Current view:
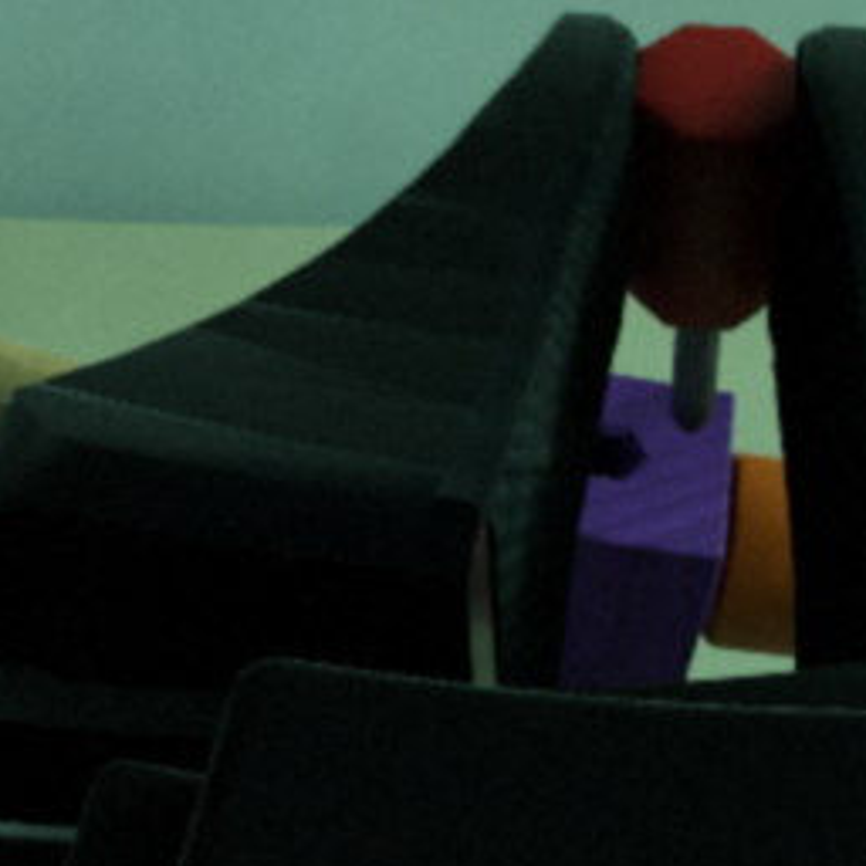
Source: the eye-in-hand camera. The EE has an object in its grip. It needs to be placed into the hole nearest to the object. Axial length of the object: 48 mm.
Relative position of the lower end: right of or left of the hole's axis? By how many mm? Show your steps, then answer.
Lower end at (691, 426), hole at (605, 451)
Gap along the axis ≈ 3.5 mm
Pushed straight in, it lands at (685, 449)
Its miss has a component of 77.7 px right
Scale that way ≈ 10.53 px/mm
Offset = 77.7 / 10.53 = 7.4 mm
Final answer: 7.4 mm right
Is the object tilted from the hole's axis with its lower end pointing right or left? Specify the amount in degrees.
6 deg right
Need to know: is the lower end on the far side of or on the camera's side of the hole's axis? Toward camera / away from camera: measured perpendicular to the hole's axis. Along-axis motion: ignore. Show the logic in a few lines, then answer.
Lower end at (691, 426), hole at (605, 451)
Gap along the axis ≈ 3.5 mm
Pushed straight in, it lands at (685, 449)
Its miss has a component of 18.8 px away from the camera
Scale that way ≈ 7.54 px/mm
Offset = 18.8 / 7.54 = 2.5 mm
Final answer: Far side
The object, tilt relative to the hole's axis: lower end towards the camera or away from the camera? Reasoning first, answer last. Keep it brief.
If it were straight, the object would be seen about 43° from end-on
It's seen about 33° from end-on
Its top leans 43 - 33 = 10° towards the camera, so its lower end points away from the camera
Final answer: Away
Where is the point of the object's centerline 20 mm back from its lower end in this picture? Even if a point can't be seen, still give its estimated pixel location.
(700, 303)
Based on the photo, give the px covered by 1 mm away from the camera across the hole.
7.6
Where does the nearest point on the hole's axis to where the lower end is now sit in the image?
(609, 427)
